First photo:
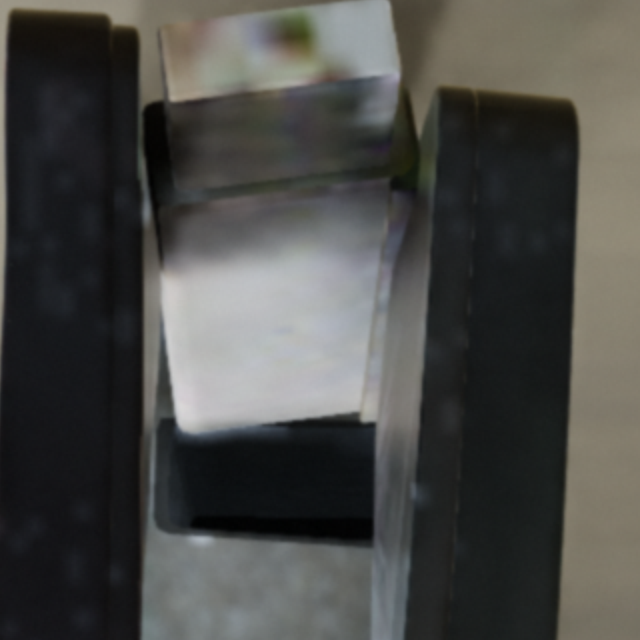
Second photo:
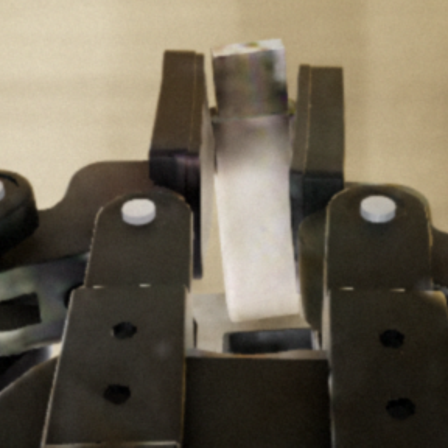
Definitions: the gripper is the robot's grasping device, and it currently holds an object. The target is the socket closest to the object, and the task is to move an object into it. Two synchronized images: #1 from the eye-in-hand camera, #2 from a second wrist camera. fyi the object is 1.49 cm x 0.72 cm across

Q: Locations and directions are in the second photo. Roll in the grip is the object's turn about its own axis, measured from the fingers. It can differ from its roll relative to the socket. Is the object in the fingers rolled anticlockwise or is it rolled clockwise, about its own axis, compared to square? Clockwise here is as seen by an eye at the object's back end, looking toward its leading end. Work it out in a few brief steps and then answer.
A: Across its leading end, its midline runs from (228, 316) to (306, 305)
Square in the fingers, that would run from (228, 312) to (307, 309)
So it's rolled about 9° anticlockwise
So: Anticlockwise

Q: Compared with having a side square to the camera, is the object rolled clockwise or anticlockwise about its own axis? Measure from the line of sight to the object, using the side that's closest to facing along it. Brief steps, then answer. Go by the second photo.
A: Across its leading end, its midline runs from (228, 316) to (306, 305)
Square to the camera, that would run from (228, 313) to (307, 308)
So it's rolled about 7° anticlockwise
So: Anticlockwise

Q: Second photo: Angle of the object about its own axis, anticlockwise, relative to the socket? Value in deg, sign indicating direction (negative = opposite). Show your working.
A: Across its leading end, its midline runs from (228, 316) to (306, 305)
Matched to the socket, that would run from (228, 312) to (307, 309)
So it's rolled about 9° anticlockwise
So: 9

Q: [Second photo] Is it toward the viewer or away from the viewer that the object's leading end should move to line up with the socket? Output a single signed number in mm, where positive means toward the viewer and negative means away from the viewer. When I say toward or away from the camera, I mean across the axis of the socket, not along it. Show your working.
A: The second photo: leading end at (268, 311), socket at (271, 346)
The first photo: leading end at (276, 387), socket at (280, 482)
Let g be the gap along the axis, d the offset away from the second photo's camera, and s the offset to the right in the second photo
s ≈ 0.1 mm
In the second photo it looks 6.5 mm out along the axis: 0.75 g + 0.66 d = 6.5
In the first photo it looks 6.8 mm out along the axis: 0.24 g + 0.97 d - 0.02 s = 6.8
Solving: g = 3.2 mm, d = 6.2 mm
So: 6.2

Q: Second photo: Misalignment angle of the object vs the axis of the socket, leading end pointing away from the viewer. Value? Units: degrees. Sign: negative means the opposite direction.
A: -2

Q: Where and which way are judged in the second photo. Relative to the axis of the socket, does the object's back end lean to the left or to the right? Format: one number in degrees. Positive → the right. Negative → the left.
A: 1
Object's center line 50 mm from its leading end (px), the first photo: (282, 79)
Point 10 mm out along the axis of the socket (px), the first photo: (277, 446)
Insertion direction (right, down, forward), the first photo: [0.05, 0.29, 0.96]
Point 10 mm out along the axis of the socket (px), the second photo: (266, 303)
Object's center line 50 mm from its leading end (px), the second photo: (250, 66)
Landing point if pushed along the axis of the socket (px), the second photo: (269, 324)
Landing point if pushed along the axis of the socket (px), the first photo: (277, 399)

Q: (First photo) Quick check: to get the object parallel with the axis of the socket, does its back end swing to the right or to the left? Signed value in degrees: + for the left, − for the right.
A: 1

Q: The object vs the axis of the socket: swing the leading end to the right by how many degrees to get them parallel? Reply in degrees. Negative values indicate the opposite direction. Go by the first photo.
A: 1
